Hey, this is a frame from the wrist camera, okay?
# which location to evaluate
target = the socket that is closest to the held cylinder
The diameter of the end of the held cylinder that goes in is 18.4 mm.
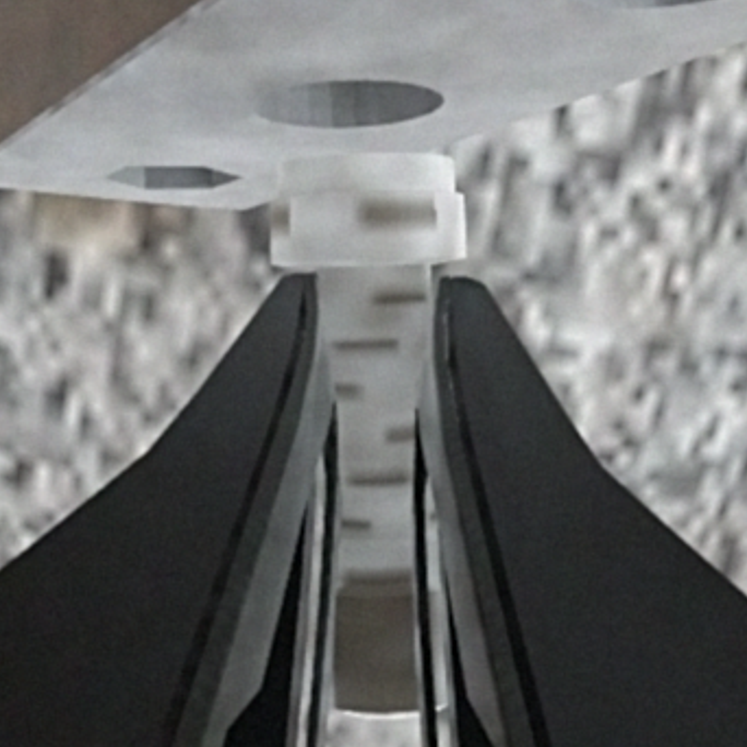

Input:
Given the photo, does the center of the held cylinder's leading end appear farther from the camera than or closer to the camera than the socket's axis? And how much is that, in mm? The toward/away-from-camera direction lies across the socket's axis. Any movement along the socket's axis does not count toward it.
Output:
Closer, 6.7 mm
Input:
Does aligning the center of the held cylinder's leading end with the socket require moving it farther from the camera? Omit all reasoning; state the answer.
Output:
Yes
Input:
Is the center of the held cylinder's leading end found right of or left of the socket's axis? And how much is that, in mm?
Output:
Right, 1.5 mm
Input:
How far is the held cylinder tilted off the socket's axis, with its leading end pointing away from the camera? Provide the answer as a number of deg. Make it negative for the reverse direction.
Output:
-4
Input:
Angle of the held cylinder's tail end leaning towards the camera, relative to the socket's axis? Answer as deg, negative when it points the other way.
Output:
-4
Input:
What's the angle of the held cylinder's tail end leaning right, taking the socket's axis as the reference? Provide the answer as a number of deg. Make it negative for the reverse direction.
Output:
0
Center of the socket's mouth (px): (347, 106)
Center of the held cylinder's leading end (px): (364, 159)
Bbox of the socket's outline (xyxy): [250, 79, 445, 128]
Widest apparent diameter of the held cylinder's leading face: 175 px
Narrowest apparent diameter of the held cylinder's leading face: 22 px
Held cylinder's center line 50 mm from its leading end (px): (388, 660)
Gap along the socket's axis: 7.1 mm
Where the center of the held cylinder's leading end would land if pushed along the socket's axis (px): (361, 88)
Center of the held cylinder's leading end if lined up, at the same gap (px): (350, 172)
